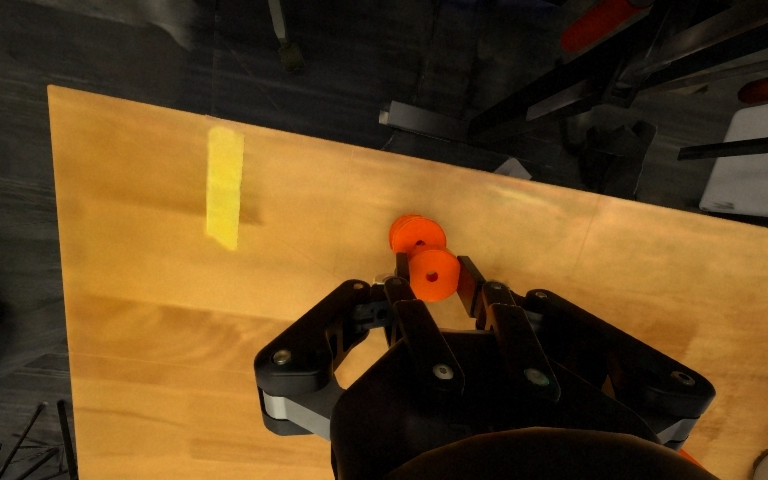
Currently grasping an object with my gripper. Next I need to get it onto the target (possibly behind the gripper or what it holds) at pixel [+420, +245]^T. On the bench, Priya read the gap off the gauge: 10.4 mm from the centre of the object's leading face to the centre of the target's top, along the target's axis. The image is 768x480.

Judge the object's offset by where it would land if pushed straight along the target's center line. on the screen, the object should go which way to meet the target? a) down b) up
b
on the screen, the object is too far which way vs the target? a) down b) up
a
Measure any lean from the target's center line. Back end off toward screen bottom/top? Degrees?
Toward screen bottom, 8°
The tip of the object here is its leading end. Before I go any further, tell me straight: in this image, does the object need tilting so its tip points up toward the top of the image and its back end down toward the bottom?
No
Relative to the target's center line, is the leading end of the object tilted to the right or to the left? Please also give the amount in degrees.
right, 5°
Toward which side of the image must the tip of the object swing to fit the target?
Left
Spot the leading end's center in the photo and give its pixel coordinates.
(430, 269)
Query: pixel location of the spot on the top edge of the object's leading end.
(432, 243)
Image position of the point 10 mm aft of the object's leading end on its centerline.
(432, 276)
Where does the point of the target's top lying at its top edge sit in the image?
(421, 218)
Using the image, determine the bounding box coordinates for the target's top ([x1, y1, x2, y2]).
[393, 218, 446, 270]
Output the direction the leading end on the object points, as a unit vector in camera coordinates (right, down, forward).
[0.03, -0.35, 0.94]
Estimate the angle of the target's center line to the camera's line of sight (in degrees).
18°
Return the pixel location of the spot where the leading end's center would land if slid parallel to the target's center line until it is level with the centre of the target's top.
(427, 264)
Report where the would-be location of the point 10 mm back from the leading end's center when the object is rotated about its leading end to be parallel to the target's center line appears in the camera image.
(434, 274)
